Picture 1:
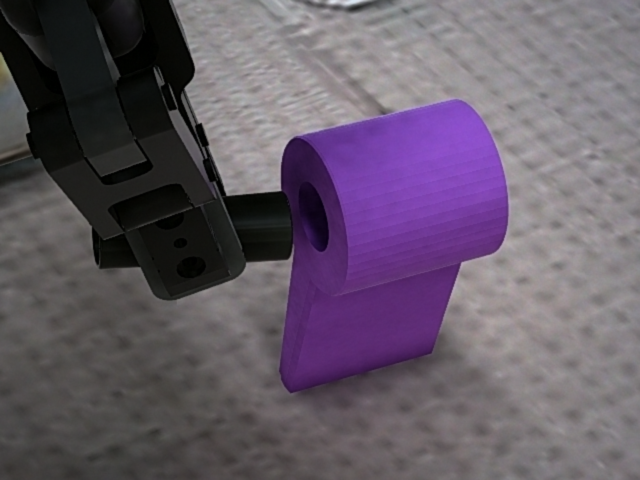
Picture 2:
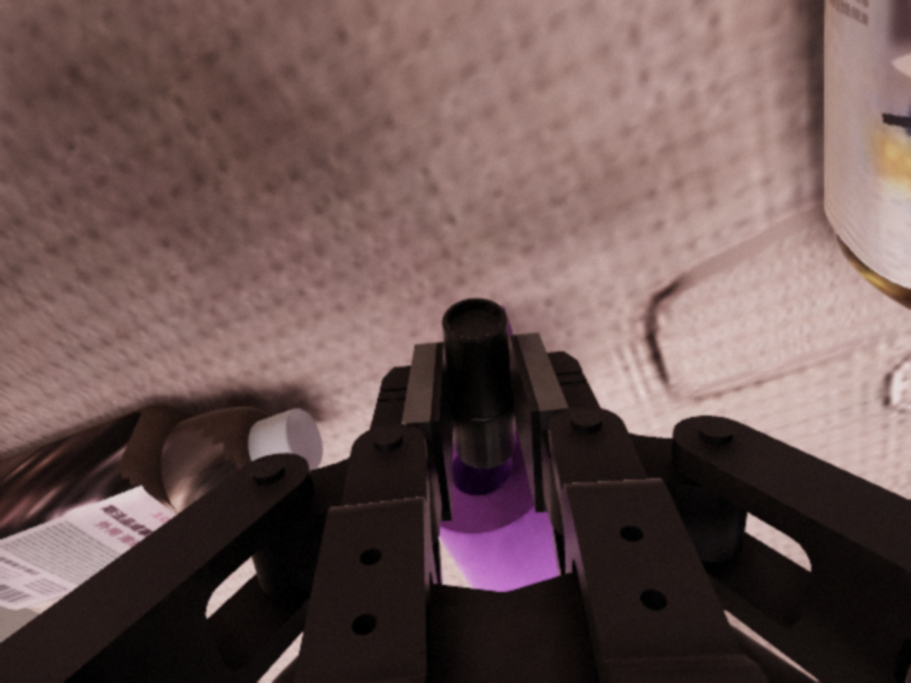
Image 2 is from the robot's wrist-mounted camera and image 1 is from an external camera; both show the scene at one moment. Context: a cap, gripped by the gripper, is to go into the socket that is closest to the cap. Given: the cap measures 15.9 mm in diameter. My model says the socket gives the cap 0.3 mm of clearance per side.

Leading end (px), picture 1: (285, 225)
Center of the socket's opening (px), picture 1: (313, 216)
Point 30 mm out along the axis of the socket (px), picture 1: (191, 247)
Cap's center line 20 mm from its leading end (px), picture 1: (199, 232)
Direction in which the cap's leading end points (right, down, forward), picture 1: [0.97, -0.08, 0.23]
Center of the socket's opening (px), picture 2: (481, 467)
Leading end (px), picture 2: (484, 443)
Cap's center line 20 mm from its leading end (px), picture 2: (480, 392)
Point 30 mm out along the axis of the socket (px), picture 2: (447, 394)
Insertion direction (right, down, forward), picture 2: [0.29, 0.70, 0.66]
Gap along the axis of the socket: 0.0056 m
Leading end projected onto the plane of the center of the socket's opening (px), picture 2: (490, 455)
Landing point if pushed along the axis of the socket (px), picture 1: (307, 219)

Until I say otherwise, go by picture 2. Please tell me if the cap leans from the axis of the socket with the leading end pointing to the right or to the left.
Left

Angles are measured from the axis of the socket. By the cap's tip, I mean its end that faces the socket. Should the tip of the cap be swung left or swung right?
It should be swung right.

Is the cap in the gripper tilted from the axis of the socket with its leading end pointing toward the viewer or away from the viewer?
Away
